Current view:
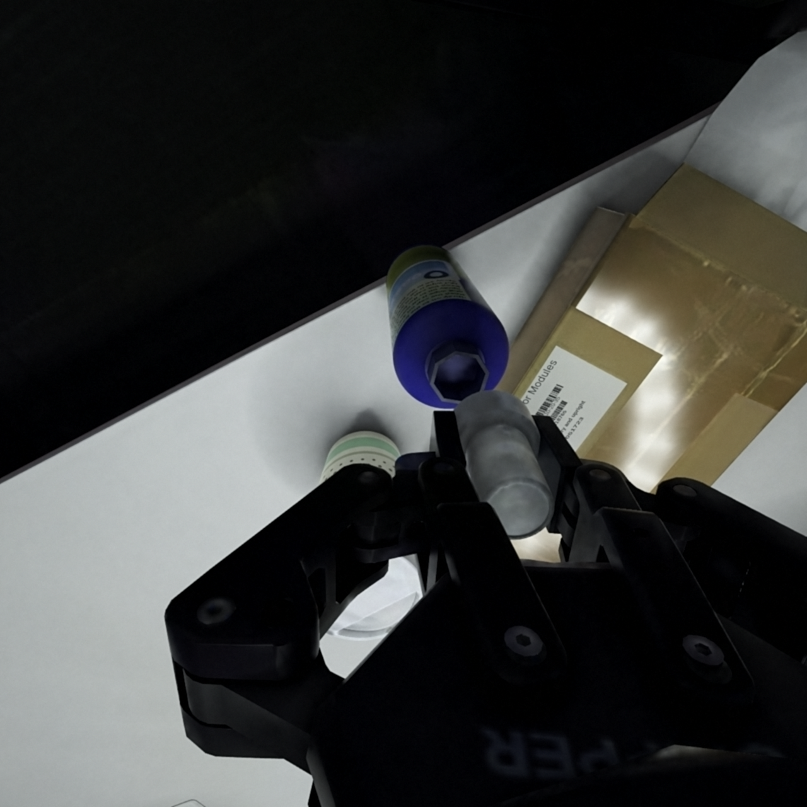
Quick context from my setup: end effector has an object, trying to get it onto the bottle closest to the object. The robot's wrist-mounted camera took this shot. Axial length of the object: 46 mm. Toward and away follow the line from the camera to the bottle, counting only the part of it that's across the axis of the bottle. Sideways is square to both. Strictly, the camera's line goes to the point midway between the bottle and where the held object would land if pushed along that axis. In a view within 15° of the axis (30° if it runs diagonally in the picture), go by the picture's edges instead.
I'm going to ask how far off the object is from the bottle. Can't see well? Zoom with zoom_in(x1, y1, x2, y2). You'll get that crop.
zoom_in(330, 270, 620, 560)
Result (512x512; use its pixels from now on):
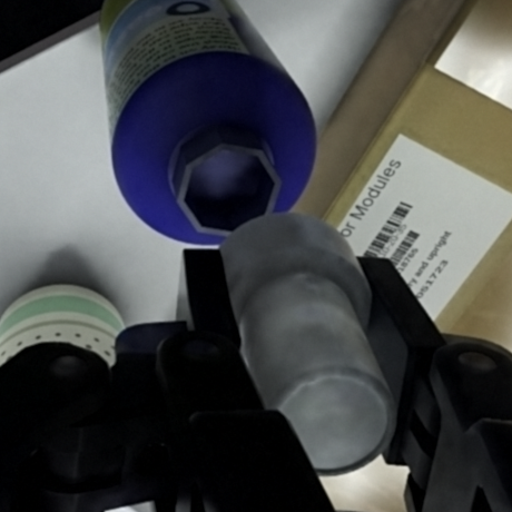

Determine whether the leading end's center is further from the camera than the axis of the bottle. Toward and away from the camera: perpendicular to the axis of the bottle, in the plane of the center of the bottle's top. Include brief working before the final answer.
Leading end at (281, 281), bottle at (229, 192)
Gap along the axis ≈ 33.7 mm
Pushed straight on, it lands at (249, 205)
Its miss has a component of 19.5 px further from the camera
Scale that way ≈ 3.98 px/mm
Offset = 19.5 / 3.98 = 4.9 mm
So: Yes

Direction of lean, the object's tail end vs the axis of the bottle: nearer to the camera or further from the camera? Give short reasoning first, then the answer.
If it were straight, the object would be seen about 33° from end-on
It's seen about 29° from end-on
Its tail end leans 33 - 29 = 4° nearer to the camera, so its leading end points further from the camera
So: Nearer
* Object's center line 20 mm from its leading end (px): (300, 334)
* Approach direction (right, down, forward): [-0.06, -0.46, 0.89]
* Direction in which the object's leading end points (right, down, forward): [-0.01, -0.41, 0.91]
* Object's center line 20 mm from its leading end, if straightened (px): (306, 340)
